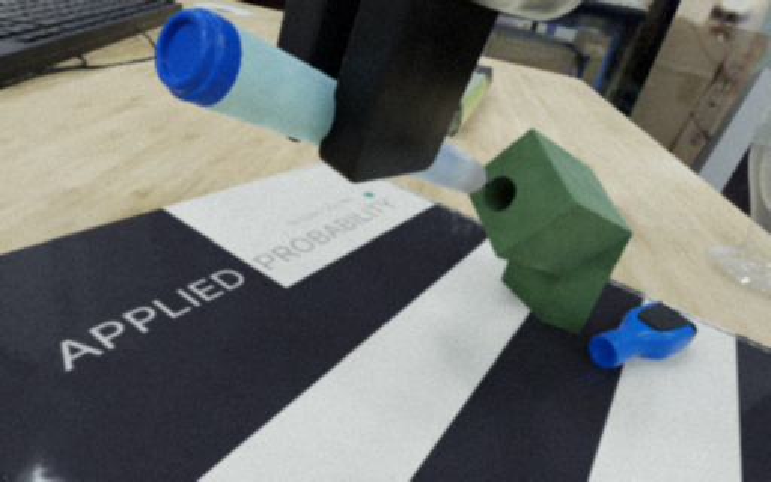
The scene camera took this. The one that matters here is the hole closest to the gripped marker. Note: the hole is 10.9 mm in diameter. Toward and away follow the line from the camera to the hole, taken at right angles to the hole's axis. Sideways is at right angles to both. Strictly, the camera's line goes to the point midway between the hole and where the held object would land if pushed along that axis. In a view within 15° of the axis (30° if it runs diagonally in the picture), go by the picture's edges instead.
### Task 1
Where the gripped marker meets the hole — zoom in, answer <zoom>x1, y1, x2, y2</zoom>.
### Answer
<zoom>320, 60, 550, 290</zoom>
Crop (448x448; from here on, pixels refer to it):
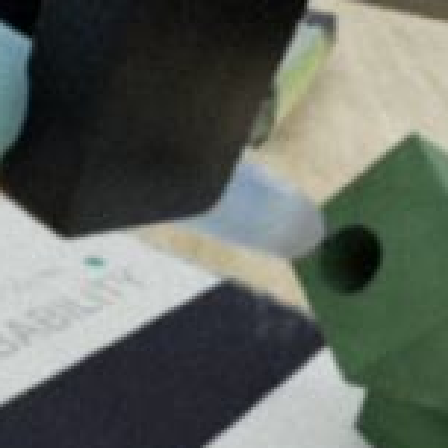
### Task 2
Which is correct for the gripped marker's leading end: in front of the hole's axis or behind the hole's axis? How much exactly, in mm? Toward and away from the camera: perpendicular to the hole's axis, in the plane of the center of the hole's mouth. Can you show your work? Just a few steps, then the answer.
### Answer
Leading end at (322, 239), hole at (349, 260)
Gap along the axis ≈ 11.2 mm
Pushed straight in, it lands at (364, 259)
Its miss has a component of 12.8 px toward the viewer
Scale that way ≈ 5.43 px/mm
Offset = 12.8 / 5.43 = 2.4 mm
So: 2.4 mm in front
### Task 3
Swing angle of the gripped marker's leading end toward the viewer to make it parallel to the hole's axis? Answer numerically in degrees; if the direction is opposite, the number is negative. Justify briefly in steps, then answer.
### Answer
Leading end at (322, 239)
50 mm back along its center line: (158, 168)
If it were straight, that would be at (52, 115)
The difference has a component of 96.5 px toward the viewer
At about 6.05 px/mm, that's 96.5 / 6.05 = 16.0 mm
Its rear end leans asin(16.0 / 50) = 19° that way, so its leading end points away from the viewer
So: 19
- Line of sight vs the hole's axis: 36°
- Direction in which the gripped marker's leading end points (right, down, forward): [0.50, 0.03, 0.87]
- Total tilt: 19°
